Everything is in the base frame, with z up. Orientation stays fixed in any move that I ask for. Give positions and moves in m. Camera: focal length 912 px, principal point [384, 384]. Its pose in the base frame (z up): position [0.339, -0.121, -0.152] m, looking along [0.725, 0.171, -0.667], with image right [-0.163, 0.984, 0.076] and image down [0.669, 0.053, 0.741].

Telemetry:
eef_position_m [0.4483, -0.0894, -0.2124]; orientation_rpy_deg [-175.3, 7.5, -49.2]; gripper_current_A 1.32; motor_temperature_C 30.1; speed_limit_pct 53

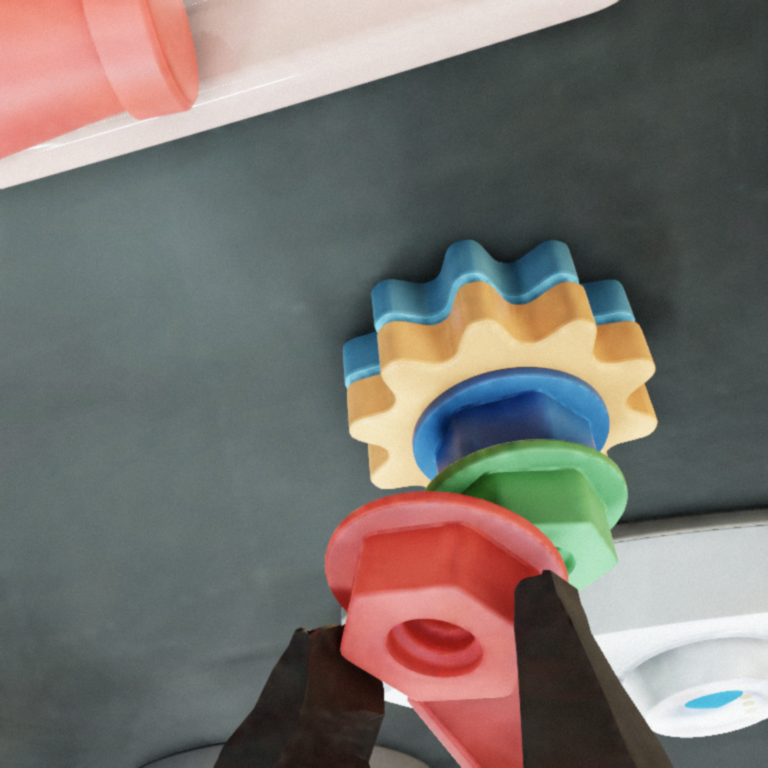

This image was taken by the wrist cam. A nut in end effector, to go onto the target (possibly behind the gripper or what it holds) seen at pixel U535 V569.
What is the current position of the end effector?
[0.4483, -0.0894, -0.2124]

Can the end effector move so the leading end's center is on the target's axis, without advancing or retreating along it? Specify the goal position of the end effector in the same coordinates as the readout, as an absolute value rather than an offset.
[0.4562, -0.0726, -0.2124]
